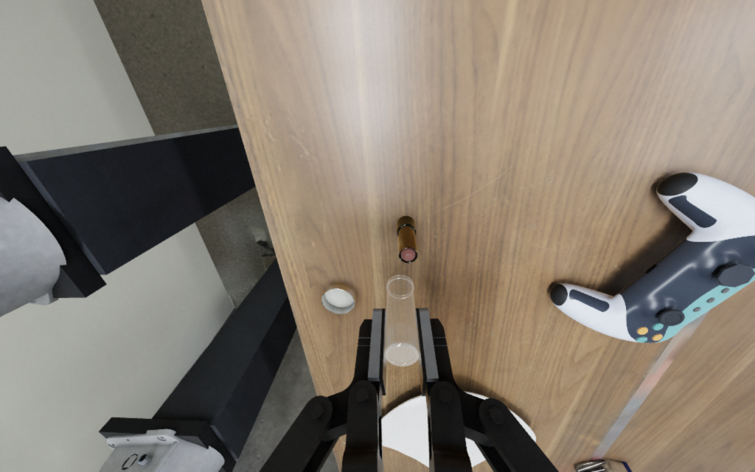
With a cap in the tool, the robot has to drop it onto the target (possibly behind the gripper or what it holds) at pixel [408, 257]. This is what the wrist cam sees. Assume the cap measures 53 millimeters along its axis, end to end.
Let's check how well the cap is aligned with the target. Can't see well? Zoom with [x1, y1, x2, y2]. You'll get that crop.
[330, 220, 430, 320]
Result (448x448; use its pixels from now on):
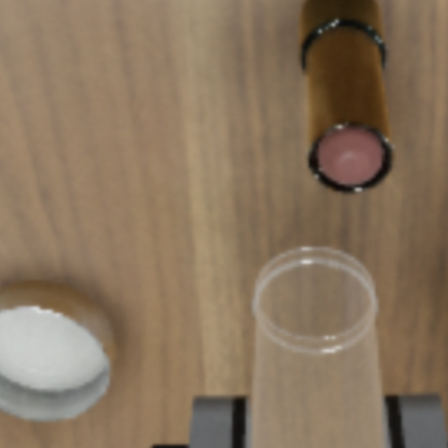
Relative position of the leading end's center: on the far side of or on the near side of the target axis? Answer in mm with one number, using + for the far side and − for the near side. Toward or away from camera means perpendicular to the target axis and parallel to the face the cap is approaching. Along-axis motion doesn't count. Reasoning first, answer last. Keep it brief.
Leading end at [314, 294], target at [351, 168]
Gap along the axis ≈ 32.1 mm
Pushed straight on, it lands at [312, 176]
Its miss has a component of 6.3 px to the far side
Scale that way ≈ 4.77 px/mm
Offset = 6.3 / 4.77 = 1.3 mm
So: 1.3
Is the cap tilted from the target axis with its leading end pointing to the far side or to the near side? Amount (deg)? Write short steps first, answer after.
If it were straight, the cap would be seen about 39° from end-on
It's seen about 40° from end-on
Its rear end leans 40 - 39 = 1° to the far side, so its leading end points to the near side
So: 1 degree to the near side
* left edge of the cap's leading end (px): [254, 295]
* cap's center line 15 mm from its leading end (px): [316, 364]
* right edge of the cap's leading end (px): [375, 292]
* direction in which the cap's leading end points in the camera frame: [0.06, -0.49, 0.87]
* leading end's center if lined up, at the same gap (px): [360, 285]
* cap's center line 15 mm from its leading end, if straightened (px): [315, 363]
